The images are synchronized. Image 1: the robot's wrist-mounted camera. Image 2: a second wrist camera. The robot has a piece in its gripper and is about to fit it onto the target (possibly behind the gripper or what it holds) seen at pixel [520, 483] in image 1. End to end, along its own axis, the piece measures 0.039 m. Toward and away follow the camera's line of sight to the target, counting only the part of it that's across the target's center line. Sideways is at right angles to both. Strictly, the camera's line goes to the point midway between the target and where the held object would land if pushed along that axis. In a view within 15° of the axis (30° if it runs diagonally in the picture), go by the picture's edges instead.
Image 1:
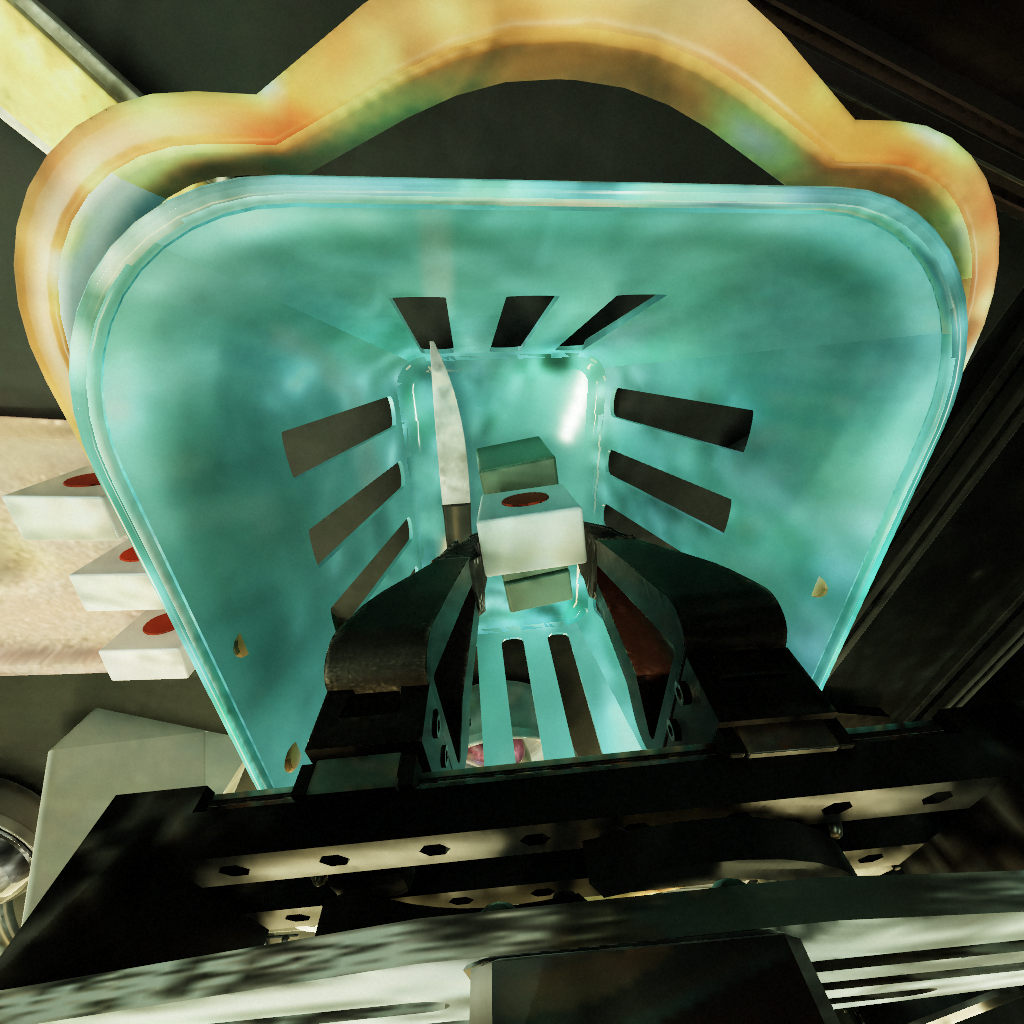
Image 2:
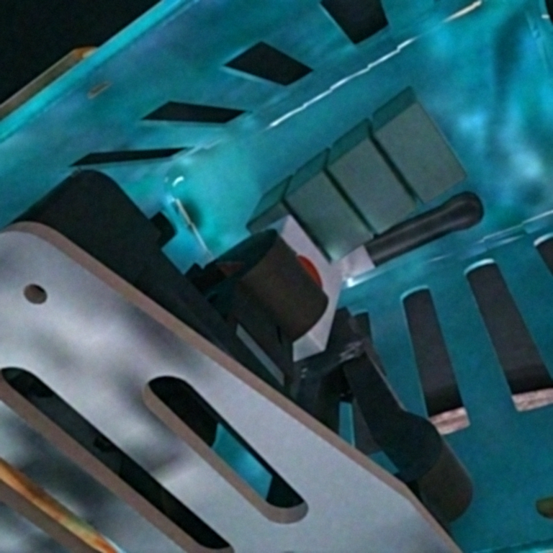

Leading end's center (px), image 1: (525, 511)
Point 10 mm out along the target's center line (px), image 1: (524, 491)
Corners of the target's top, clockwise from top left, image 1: (478, 471), (555, 455), (560, 495), (487, 510)
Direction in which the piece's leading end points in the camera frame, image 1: [-0.03, -0.27, 0.96]
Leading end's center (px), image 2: (297, 258)
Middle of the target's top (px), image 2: (287, 246)
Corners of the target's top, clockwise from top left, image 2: (243, 227), (279, 200), (332, 265), (295, 288)
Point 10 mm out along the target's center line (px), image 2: (284, 256)
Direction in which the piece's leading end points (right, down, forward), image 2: [0.25, -0.59, 0.77]
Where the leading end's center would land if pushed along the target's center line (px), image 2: (302, 241)
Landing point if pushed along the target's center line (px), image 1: (519, 496)

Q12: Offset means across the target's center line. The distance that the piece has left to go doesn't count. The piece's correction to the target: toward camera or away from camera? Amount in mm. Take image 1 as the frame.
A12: Toward camera, 6.0 mm.

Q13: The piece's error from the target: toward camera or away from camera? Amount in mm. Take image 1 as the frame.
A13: Away from camera, 6.0 mm.

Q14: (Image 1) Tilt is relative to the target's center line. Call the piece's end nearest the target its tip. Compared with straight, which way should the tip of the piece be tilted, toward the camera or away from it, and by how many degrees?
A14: Toward the camera, 11°

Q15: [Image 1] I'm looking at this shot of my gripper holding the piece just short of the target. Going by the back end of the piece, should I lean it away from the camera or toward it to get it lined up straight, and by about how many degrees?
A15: Away from the camera, 11°

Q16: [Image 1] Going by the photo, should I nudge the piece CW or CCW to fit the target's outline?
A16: Nudge it 3° CCW.

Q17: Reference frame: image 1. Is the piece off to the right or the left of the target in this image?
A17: The left

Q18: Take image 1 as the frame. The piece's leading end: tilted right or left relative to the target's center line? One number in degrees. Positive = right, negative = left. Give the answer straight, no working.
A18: 2

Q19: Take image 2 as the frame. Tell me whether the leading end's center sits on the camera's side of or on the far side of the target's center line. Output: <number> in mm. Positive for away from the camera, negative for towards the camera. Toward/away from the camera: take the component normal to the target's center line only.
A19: -4.2

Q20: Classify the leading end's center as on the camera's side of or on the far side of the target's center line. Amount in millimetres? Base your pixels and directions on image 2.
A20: Camera's side, 4.2 mm
